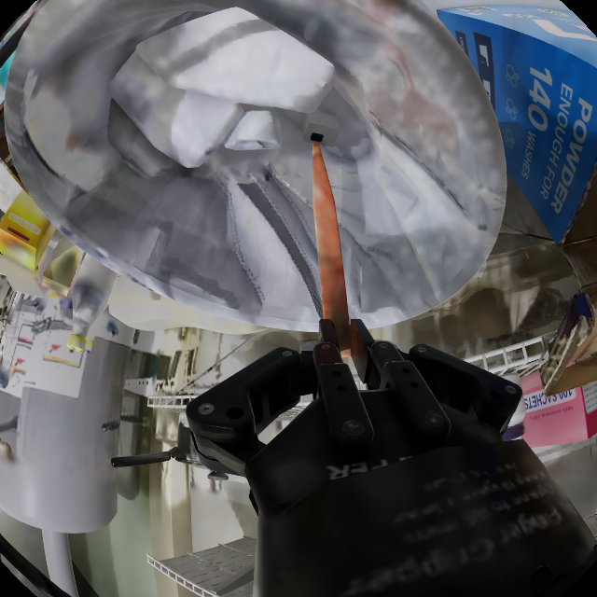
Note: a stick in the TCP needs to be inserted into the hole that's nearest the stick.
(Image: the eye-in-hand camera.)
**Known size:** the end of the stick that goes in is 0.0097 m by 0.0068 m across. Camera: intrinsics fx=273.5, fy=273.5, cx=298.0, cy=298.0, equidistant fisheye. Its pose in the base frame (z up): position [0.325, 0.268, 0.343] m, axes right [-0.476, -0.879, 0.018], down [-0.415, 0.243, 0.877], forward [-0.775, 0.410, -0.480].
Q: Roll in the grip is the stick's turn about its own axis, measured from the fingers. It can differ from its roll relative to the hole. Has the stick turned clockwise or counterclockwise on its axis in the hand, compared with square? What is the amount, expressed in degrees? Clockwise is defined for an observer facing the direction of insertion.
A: Unclear from this view: somewhere between 19° clockwise and 12° counterclockwise. A closer look or another angle would help.

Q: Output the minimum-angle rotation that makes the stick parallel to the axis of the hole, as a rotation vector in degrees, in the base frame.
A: [2, 7, 0]

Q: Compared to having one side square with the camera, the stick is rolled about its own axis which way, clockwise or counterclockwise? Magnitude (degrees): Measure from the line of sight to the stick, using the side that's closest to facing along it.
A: Can't tell exactly from this view: probably between 15° clockwise and 16° counterclockwise. A closer look or another angle would help.

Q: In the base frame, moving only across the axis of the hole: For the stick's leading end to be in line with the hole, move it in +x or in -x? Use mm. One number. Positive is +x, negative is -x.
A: -1.0

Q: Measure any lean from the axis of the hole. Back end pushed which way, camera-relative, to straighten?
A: Toward the camera.

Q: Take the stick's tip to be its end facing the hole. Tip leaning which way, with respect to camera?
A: Toward the camera.

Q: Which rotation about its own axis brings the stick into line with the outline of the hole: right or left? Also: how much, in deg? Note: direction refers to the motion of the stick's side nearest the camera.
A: Hard to tell from this view: probably between 9° left and 21° right. I'd look again from closer, or from another side.

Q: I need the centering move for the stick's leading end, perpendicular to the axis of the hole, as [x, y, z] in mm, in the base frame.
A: [-1.0, -2.2, 0.0]
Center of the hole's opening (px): [316, 137]
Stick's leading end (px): [315, 144]
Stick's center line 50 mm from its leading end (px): [319, 176]
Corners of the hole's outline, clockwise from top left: [312, 132], [323, 135], [321, 142], [310, 139]
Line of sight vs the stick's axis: 36°
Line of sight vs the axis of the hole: 28°
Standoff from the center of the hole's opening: 15.0 mm
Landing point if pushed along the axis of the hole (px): [314, 137]
